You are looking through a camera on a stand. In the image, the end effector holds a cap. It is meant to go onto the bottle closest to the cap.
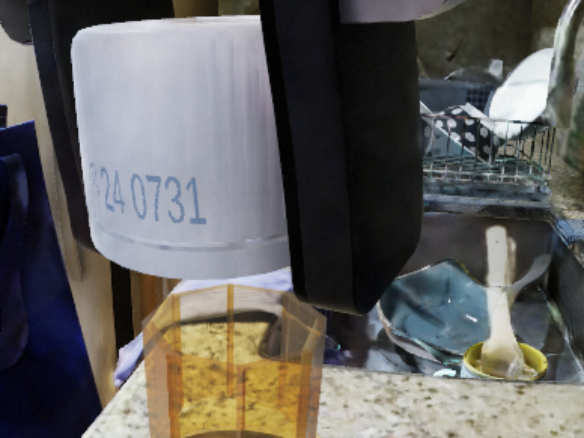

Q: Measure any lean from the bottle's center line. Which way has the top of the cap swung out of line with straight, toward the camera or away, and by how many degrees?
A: Toward the camera, 4°
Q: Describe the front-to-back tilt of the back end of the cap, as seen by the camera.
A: Leaning toward the camera
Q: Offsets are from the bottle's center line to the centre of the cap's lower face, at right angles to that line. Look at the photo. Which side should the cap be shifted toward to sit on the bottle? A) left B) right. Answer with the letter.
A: B
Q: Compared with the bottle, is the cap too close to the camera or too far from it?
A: Too close
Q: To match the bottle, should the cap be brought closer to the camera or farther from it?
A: Farther
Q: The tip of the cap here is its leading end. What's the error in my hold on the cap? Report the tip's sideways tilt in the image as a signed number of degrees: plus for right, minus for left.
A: 3°
